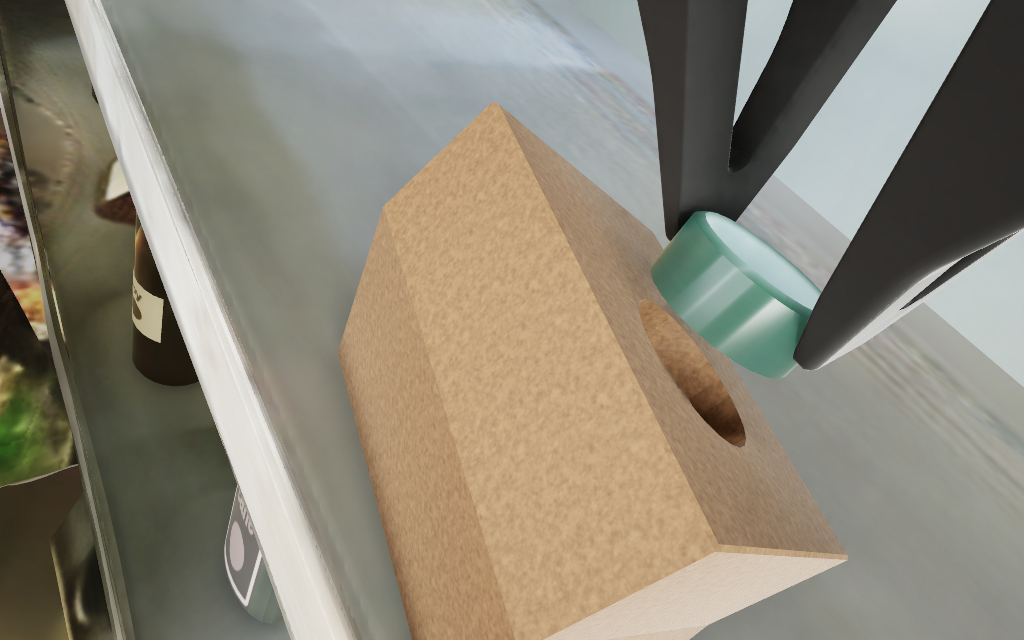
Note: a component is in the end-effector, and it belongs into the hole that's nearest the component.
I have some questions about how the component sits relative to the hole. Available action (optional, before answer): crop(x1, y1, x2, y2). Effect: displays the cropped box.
crop(470, 110, 840, 480)
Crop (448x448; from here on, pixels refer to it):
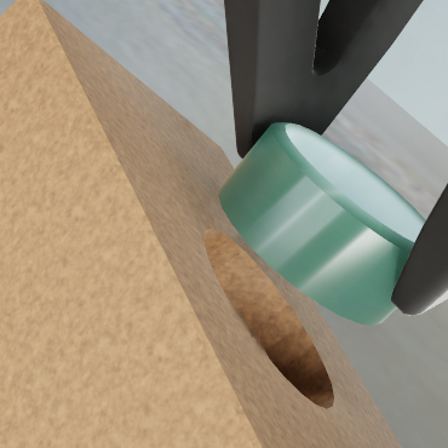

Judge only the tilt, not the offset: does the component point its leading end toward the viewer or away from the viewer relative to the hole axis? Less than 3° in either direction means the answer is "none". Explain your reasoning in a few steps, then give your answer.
If it were straight, the component would be seen about 81° from end-on
It's seen about 74° from end-on
Its rear end leans 81 - 74 = 7° toward the viewer, so its leading end points away from the viewer
Final answer: Away

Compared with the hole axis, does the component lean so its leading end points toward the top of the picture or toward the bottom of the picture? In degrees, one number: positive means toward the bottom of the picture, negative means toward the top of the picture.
13

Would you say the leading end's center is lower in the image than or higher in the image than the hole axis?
Higher

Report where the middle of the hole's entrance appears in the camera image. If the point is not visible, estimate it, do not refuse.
[269, 314]

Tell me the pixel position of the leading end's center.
[301, 250]

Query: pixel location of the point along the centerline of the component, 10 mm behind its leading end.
[351, 195]

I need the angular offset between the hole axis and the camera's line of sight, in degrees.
77°

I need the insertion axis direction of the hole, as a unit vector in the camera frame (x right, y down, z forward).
[-0.73, 0.56, 0.39]

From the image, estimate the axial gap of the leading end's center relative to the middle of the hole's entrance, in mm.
8.9 mm

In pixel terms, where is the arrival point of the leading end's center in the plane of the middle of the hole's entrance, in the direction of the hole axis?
[247, 286]
